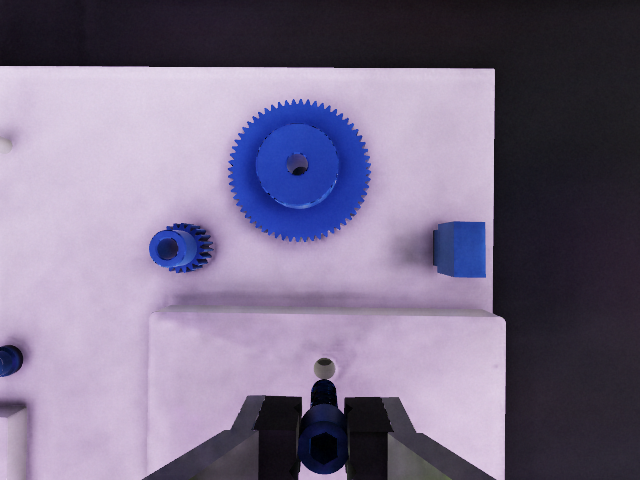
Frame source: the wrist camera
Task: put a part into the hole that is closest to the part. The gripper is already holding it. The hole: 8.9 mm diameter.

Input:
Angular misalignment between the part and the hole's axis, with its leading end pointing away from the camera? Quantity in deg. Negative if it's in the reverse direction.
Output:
+0.9

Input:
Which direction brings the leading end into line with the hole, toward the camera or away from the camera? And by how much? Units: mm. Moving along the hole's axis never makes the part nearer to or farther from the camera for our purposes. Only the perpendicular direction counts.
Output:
Away, 4.4 mm
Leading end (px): [323, 390]
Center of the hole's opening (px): [324, 368]
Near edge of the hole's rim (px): [324, 357]
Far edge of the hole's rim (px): [324, 379]
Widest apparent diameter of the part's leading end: 26 px
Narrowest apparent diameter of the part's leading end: 25 px
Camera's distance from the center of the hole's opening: 13.4 cm
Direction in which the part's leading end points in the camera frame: [0.02, 0.02, 1.00]
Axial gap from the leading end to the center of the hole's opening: 26.8 mm
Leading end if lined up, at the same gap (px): [324, 404]
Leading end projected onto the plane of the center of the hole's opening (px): [323, 358]
